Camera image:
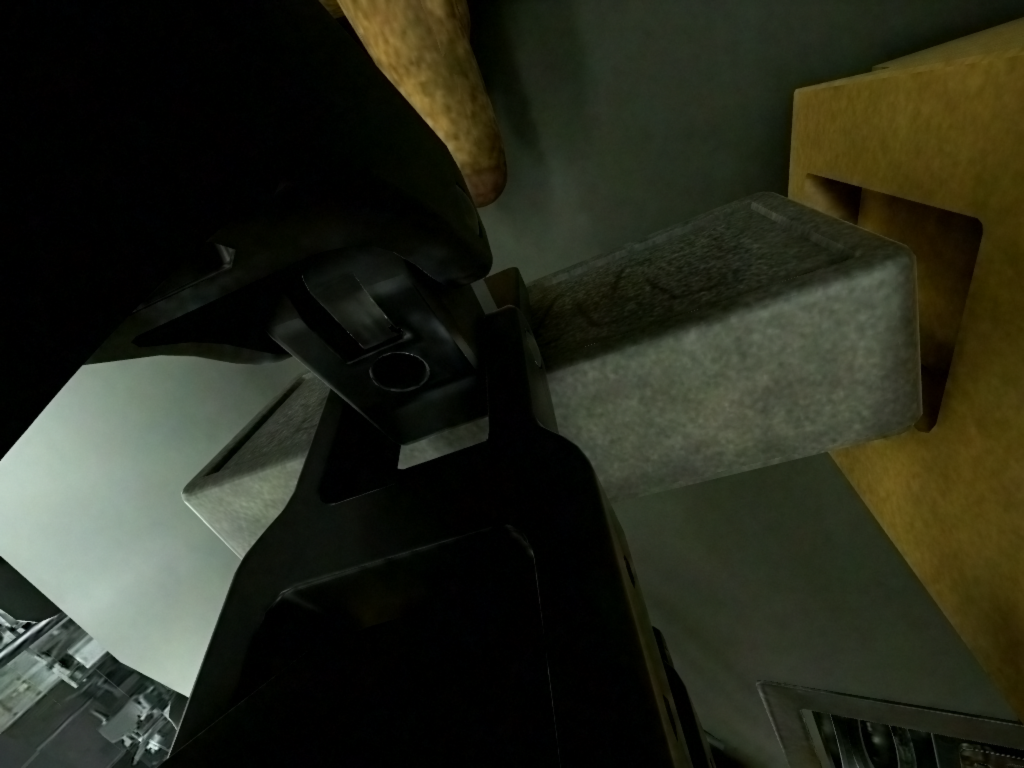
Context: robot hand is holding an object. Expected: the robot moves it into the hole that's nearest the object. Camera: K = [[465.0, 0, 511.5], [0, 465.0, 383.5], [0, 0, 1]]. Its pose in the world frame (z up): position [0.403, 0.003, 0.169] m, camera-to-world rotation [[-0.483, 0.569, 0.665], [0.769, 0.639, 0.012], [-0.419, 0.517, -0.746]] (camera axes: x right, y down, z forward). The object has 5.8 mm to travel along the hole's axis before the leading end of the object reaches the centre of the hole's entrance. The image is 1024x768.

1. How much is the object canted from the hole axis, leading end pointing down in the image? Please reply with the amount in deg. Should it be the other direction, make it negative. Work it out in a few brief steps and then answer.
Leading end at (835, 286)
50 mm back along its center line: (568, 374)
If it were straight, that would be at (556, 324)
The difference has a component of 51.2 px down in the image
At about 4.89 px/mm, that's 51.2 / 4.89 = 10.5 mm
Its rear end leans asin(10.5 / 50) = 12° that way, so its leading end points up in the image
Final answer: -12

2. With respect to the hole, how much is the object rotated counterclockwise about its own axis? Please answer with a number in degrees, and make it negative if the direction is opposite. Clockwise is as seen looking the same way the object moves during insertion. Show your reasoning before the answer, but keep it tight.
Across its leading end, its midline runs from (825, 206) to (844, 355)
Matched to the hole, that would run from (824, 205) to (845, 356)
So it's rolled about 2° clockwise
Final answer: -2

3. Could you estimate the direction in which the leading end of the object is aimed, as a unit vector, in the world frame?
[-0.80, 0.50, -0.33]

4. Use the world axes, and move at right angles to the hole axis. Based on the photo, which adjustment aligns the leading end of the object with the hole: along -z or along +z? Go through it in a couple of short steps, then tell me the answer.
Move down in the image ≈ 0.0 mm, along [0.57, 0.73, 0.37]
Move farther from the camera ≈ 5.9 mm, along [0.46, 0.09, -0.88]
z: 0.0 × 0.37 + 5.9 × -0.88 = -5.2 mm
Final answer: -z

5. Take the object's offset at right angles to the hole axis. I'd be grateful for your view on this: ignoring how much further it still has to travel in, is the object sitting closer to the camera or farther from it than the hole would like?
closer

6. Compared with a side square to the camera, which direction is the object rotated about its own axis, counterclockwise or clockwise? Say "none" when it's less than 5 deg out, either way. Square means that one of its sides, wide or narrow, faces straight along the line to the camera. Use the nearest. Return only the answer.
clockwise

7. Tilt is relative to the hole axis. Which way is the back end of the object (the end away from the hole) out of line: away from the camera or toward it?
Away from the camera

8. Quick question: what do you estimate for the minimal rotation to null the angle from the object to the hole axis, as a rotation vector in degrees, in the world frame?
[5, 0, -11]

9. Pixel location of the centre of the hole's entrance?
(856, 283)

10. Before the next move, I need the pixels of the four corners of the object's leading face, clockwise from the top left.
(769, 187), (926, 239), (932, 429), (790, 309)

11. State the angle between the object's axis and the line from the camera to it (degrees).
70

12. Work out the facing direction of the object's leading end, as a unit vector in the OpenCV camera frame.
[0.91, -0.31, -0.28]

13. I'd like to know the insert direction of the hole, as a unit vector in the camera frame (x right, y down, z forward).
[0.97, -0.11, -0.23]

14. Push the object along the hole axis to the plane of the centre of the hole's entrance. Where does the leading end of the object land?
(873, 281)
